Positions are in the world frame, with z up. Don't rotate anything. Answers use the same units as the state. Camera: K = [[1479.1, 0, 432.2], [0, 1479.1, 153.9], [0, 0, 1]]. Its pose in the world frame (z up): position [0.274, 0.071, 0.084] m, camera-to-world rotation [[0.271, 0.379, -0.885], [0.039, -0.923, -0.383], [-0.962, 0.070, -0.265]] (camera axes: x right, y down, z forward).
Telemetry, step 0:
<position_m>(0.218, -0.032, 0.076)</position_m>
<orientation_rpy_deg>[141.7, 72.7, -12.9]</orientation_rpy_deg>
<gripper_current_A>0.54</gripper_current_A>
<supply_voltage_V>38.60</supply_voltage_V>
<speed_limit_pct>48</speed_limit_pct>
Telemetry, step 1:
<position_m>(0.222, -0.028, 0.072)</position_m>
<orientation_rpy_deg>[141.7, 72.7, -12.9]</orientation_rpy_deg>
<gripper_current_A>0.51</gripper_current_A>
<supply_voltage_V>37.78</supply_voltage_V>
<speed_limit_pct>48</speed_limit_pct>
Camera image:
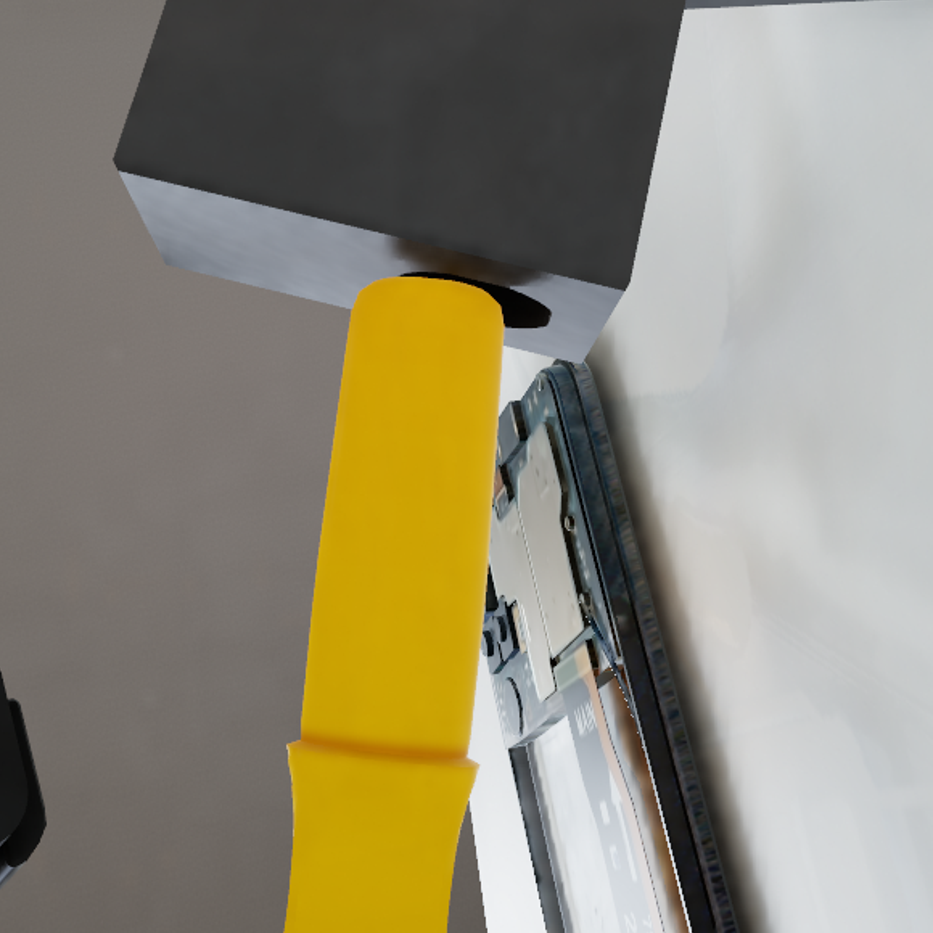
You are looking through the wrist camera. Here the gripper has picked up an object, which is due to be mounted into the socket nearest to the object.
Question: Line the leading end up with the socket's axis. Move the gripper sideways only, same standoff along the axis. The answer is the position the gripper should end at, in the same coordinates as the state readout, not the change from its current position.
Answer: (0.218, -0.033, 0.068)
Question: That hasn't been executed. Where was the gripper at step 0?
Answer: (0.218, -0.032, 0.076)
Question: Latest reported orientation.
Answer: [141.7, 72.7, -12.9]
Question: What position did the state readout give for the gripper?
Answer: (0.222, -0.028, 0.072)
